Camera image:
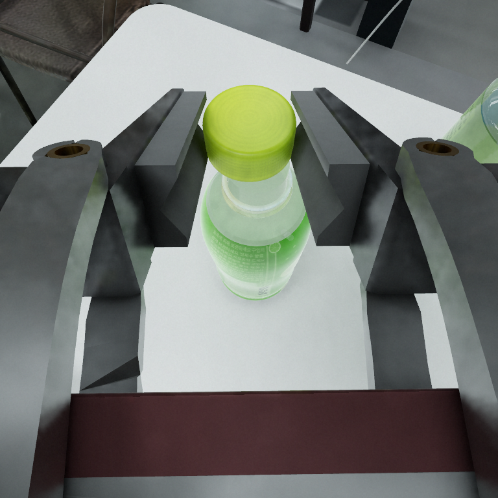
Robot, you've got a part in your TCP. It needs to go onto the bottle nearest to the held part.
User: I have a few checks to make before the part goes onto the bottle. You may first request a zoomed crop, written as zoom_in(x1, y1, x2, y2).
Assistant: zoom_in(170, 60, 320, 210)
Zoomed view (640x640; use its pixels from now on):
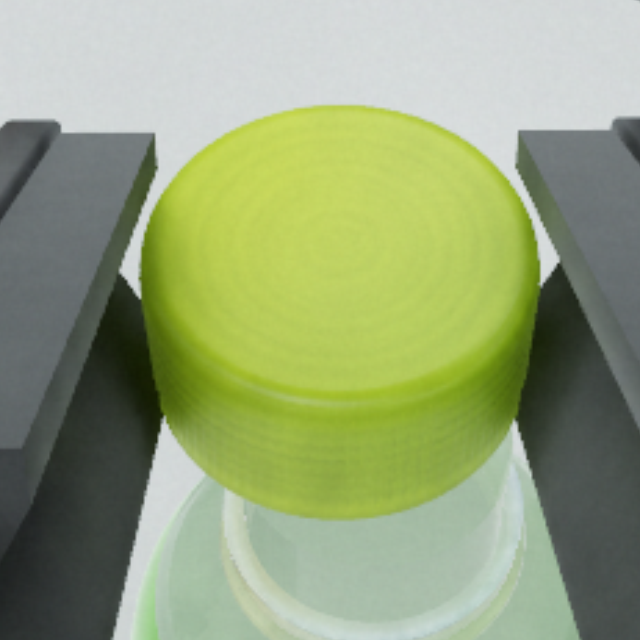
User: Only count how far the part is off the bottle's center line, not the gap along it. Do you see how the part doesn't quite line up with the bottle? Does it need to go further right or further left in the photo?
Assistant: It needs to go further right.
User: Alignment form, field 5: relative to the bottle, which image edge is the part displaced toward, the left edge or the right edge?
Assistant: Left edge
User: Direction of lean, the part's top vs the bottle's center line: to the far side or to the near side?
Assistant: Far side
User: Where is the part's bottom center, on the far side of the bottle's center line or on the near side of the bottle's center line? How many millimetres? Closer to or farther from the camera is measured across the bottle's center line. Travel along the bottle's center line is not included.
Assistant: Near side, 1.7 mm
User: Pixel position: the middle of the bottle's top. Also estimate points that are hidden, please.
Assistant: (374, 442)
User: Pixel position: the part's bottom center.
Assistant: (340, 362)
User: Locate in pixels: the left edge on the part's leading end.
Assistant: (154, 361)
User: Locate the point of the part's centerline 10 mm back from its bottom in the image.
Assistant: (339, 273)
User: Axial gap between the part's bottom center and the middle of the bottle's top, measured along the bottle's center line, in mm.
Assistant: 14.2 mm
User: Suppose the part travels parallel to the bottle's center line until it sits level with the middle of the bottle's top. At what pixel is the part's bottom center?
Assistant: (341, 458)
